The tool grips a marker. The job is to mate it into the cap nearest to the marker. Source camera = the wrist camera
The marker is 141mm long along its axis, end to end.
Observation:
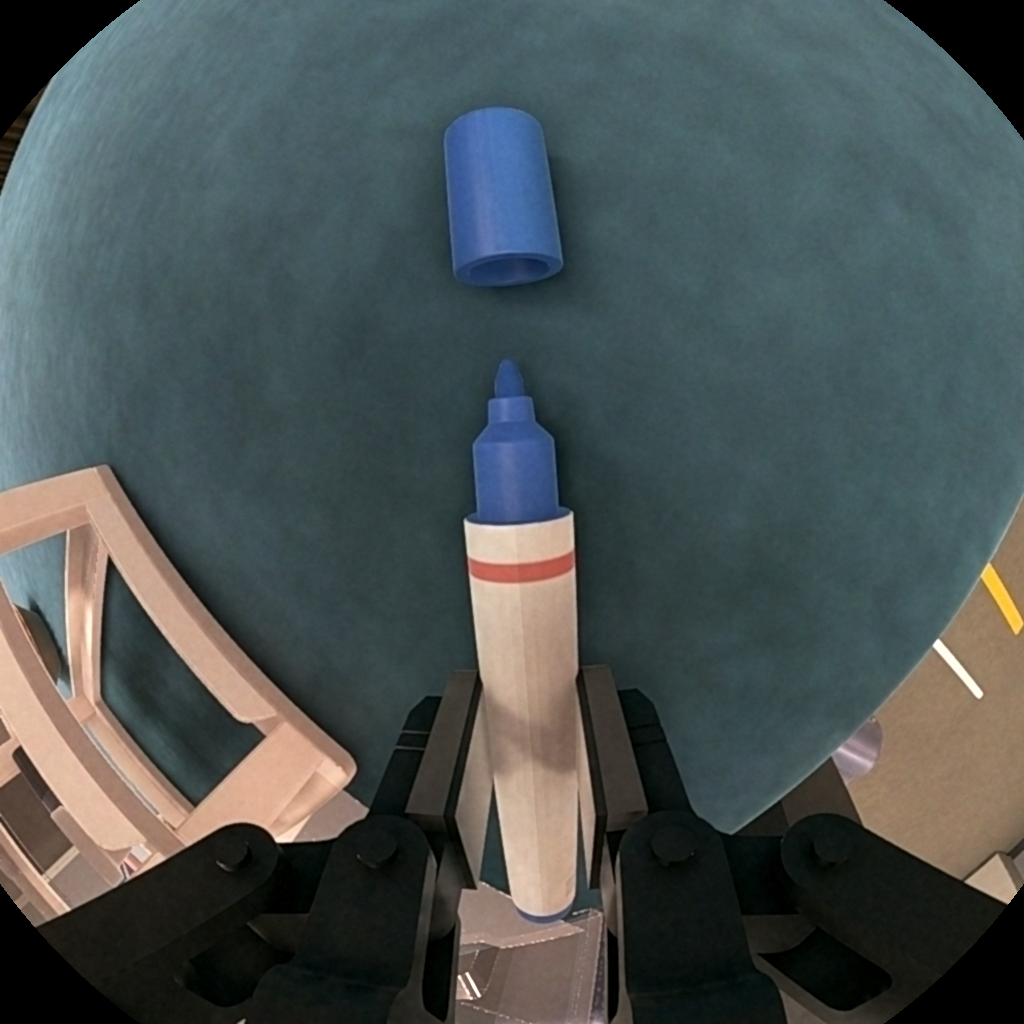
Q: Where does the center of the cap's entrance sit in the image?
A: (508,271)
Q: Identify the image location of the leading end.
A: (507,359)
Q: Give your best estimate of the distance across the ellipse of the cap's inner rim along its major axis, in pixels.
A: 81 px
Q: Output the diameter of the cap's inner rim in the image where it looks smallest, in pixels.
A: 24 px
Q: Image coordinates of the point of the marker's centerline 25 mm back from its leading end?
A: (518,510)
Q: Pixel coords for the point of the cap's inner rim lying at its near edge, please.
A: (507,258)
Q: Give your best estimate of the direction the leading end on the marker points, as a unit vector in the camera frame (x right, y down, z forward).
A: [-0.07, -0.98, -0.16]
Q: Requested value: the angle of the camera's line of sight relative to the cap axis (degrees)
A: 72 degrees
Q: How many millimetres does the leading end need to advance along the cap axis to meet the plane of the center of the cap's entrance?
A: 16.4 mm
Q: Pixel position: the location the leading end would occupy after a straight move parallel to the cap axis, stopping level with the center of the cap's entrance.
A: (497,266)
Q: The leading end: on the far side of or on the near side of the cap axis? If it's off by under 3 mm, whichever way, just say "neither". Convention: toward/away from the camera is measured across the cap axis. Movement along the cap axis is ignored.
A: Near side
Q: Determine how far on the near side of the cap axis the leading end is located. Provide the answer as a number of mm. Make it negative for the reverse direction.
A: +3.7
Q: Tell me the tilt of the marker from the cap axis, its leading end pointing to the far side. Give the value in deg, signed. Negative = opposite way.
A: +4
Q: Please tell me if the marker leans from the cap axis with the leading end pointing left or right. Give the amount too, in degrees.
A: Right, 1 degree
